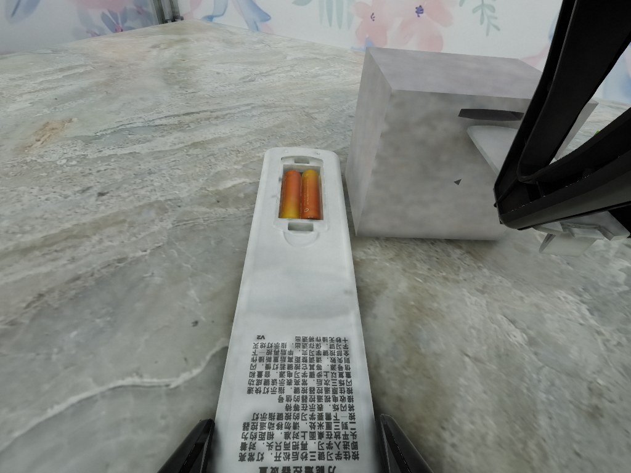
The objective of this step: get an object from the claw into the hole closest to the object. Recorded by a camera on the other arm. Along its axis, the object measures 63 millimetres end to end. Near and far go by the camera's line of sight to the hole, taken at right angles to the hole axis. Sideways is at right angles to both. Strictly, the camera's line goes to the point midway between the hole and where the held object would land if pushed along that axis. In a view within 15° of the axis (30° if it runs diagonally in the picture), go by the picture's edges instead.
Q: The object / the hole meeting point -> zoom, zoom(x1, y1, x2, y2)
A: zoom(351, 20, 631, 300)
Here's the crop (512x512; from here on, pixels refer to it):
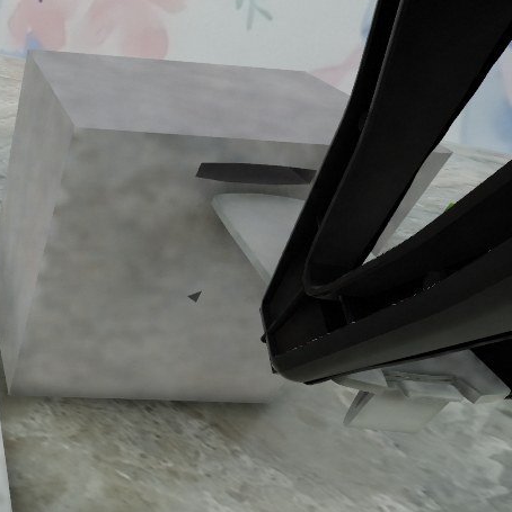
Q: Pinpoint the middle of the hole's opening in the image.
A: [256, 173]
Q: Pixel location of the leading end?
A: [263, 199]
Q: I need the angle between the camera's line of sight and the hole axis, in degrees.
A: 38 degrees
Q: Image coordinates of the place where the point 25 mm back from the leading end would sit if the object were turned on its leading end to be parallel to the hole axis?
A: [324, 259]
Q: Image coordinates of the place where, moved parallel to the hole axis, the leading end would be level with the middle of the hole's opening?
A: [258, 194]
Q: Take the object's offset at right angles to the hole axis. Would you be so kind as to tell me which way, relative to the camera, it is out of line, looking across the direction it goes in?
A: Away from the camera
